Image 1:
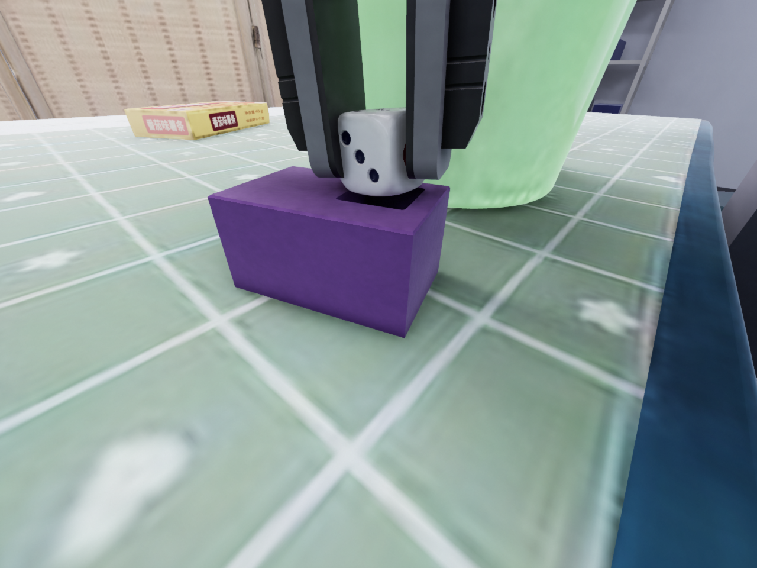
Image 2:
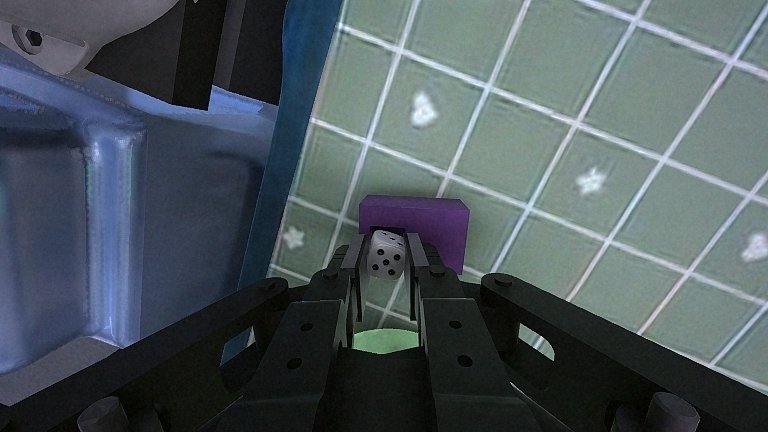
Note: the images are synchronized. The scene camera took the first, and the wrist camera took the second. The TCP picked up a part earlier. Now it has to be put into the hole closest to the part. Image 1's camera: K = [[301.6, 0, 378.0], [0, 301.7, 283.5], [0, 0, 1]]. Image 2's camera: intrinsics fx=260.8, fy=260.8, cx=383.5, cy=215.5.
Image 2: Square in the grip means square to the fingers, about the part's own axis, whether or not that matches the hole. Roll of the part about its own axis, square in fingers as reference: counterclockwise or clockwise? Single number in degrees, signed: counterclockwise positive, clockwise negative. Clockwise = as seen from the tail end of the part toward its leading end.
-20
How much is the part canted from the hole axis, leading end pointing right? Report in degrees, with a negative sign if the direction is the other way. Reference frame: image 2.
-5
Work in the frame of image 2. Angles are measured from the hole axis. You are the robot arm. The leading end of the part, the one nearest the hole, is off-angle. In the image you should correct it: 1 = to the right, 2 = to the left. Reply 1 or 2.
1
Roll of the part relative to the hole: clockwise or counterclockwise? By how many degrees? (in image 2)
Clockwise, 16°
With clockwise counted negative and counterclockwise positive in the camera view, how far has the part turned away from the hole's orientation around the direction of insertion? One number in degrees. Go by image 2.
-16°
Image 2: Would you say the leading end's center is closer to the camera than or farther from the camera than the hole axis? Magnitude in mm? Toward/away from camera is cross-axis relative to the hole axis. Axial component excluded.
Farther, 1.5 mm
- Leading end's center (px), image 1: [385, 187]
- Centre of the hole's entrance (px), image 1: [382, 193]
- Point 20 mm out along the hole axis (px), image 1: [384, 103]
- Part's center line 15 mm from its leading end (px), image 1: [381, 121]
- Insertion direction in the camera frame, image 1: [-0.01, 0.83, 0.56]
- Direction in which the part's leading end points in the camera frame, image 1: [0.06, 0.85, 0.53]
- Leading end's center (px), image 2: [386, 247]
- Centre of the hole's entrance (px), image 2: [386, 243]
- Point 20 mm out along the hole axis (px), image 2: [382, 260]
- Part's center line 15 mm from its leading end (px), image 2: [386, 260]
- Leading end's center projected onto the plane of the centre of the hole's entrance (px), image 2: [386, 246]
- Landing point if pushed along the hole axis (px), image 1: [384, 191]
